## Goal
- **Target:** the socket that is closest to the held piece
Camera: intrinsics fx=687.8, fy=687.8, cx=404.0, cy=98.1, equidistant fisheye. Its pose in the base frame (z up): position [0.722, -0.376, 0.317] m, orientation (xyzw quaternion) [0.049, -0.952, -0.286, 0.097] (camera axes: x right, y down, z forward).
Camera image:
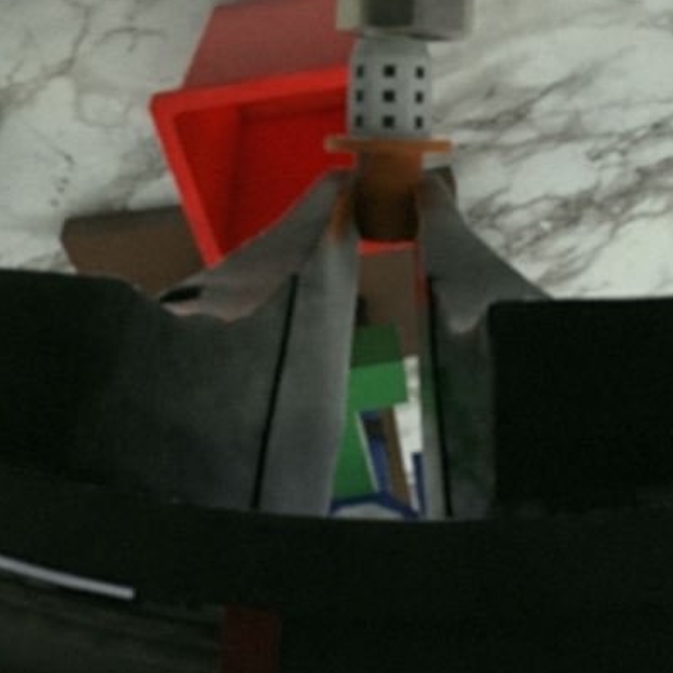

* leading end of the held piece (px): (391, 41)
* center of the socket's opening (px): (405, 37)
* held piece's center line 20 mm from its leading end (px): (389, 136)
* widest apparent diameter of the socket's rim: 95 px
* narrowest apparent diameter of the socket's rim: 8 px
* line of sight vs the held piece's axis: 83 deg
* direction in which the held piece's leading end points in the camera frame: [0.02, -1.00, 0.05]
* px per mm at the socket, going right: 5.0
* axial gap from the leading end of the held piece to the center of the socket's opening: 0.4 mm
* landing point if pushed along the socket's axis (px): (392, 39)

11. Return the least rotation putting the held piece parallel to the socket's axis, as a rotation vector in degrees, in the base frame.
[-3, 0, 0]

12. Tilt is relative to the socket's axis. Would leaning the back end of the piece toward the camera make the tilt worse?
Yes

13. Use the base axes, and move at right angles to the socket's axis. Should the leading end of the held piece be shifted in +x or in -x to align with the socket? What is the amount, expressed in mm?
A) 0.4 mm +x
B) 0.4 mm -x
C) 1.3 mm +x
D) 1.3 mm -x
D

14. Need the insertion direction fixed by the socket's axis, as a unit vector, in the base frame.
[0.00, -0.84, -0.54]

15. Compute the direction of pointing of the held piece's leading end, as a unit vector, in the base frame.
[0.01, -0.81, -0.59]

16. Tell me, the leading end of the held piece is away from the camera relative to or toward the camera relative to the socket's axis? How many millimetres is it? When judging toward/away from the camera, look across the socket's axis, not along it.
Unclear from this view: somewhere between 3.0 mm away and 21.0 mm away. A closer look or another angle would help.
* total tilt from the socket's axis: 3 deg
